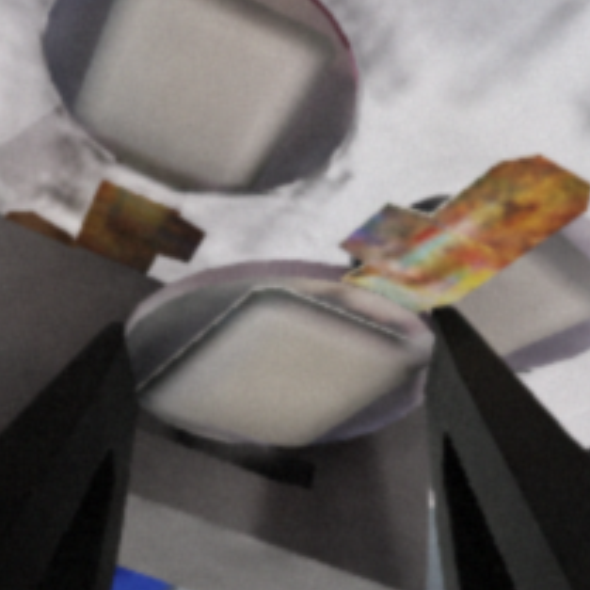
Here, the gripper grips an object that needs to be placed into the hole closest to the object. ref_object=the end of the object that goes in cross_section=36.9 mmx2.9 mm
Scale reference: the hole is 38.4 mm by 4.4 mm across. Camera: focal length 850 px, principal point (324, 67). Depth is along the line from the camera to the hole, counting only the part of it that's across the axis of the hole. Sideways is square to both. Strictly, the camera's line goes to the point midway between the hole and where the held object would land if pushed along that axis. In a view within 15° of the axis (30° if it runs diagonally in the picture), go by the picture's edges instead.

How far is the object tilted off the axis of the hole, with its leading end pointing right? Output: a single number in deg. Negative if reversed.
-7

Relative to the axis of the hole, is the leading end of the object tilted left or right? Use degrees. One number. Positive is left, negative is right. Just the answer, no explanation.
7

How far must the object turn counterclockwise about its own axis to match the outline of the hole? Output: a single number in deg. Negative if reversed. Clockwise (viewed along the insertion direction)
-9

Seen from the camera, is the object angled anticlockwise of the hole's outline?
Yes

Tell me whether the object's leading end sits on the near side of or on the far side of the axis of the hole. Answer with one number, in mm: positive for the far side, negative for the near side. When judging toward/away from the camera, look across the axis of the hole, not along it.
0.0
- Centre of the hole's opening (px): (196, 434)
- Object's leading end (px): (201, 427)
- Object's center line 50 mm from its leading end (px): (425, 259)
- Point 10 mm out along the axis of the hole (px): (222, 405)
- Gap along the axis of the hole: 2.2 mm
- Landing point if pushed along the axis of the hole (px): (195, 433)
